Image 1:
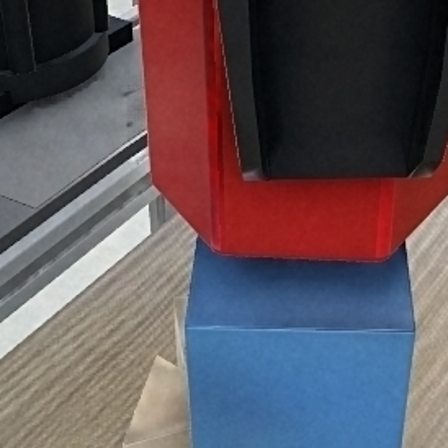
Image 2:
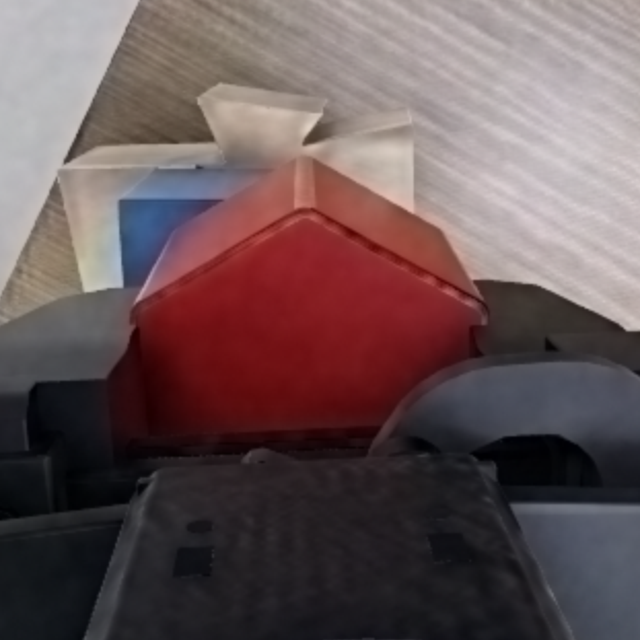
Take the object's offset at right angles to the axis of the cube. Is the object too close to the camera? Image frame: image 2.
Yes.
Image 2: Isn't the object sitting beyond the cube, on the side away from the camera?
No
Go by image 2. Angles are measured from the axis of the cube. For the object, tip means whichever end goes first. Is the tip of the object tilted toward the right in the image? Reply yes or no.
no
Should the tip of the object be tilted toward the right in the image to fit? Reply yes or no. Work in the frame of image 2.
yes
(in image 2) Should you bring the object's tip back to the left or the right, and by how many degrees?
The right, 3°
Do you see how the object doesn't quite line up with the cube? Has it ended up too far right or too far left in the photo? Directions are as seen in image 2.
It's ended up too far right.
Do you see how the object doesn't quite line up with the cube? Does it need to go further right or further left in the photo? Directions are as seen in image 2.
It needs to go further left.
